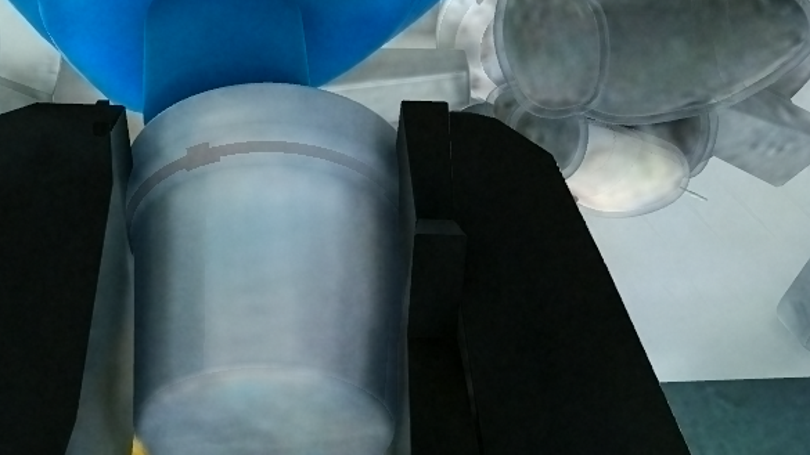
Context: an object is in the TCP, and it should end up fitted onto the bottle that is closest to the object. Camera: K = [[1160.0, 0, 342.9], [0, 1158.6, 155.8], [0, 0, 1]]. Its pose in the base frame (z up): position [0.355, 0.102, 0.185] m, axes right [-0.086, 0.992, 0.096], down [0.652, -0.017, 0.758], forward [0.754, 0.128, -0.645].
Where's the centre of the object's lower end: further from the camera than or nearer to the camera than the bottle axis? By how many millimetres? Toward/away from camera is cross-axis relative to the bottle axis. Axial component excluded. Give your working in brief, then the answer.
Leading end at (271, 180), bottle at (228, 121)
Gap along the axis ≈ 8.5 mm
Pushed straight on, it lands at (266, 107)
Its miss has a component of 11.6 px nearer to the camera
Scale that way ≈ 7.49 px/mm
Offset = 11.6 / 7.49 = 1.5 mm
=> 1.5 mm nearer
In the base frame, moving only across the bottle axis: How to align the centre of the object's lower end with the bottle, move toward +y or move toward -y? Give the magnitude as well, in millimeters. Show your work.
Move to the right ≈ -3.5 mm, along [-0.06, 1.00, 0.00]
Move further from the camera ≈ 1.6 mm, along [1.00, 0.06, 0.00]
y: -3.5 × 1.0 + 1.6 × 0.06 = -3.4 mm
=> 3.4 mm -y
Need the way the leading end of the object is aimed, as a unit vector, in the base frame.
[-0.01, 0.08, -1.00]
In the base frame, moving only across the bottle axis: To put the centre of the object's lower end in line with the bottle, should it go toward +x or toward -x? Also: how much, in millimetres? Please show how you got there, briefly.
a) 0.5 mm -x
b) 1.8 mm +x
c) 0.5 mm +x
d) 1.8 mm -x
Move to the right ≈ -3.5 mm, along [-0.06, 1.00, 0.00]
Move further from the camera ≈ 1.6 mm, along [1.00, 0.06, 0.00]
x: -3.5 × -0.06 + 1.6 × 1.0 = 1.8 mm
=> b
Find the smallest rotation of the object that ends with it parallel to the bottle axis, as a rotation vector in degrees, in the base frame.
[-4, 0, 0]
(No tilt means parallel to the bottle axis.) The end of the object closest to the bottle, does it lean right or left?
It leans right.
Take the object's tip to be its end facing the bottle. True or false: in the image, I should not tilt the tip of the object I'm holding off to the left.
False
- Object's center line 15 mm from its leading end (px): (267, 331)
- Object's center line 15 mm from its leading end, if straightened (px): (282, 330)
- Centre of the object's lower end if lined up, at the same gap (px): (232, 194)
